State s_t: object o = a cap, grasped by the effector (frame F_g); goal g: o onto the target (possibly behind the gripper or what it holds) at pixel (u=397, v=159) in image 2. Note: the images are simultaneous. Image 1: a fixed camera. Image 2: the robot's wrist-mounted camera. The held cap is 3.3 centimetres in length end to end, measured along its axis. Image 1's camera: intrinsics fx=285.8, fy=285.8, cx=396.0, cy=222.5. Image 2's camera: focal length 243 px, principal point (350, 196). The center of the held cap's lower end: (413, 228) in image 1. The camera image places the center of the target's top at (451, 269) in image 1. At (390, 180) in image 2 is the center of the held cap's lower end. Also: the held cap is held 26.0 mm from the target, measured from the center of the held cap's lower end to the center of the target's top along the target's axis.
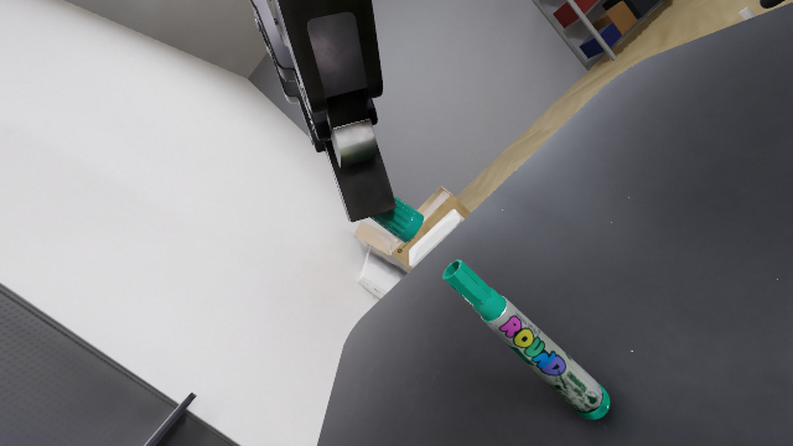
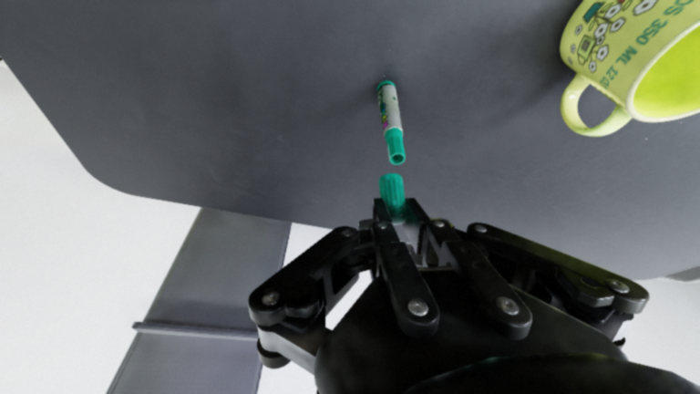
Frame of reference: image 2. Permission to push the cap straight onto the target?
Not yet. Swing the cap's tail end 9° closer to the camera, pivoting on its leading end. Move the cap 0.76 cm right and 0.48 cm farther from the camera. Then push it straight on.
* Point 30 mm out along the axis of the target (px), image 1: (408, 228)
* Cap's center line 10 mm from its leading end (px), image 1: (398, 217)
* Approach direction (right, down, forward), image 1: [0.72, 0.68, 0.17]
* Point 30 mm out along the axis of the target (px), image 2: (402, 187)
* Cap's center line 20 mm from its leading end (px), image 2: (393, 204)
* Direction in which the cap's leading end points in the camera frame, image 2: [-0.02, -0.85, 0.52]
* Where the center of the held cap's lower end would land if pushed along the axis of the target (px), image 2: (387, 156)
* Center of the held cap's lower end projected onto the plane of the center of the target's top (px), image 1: (448, 262)
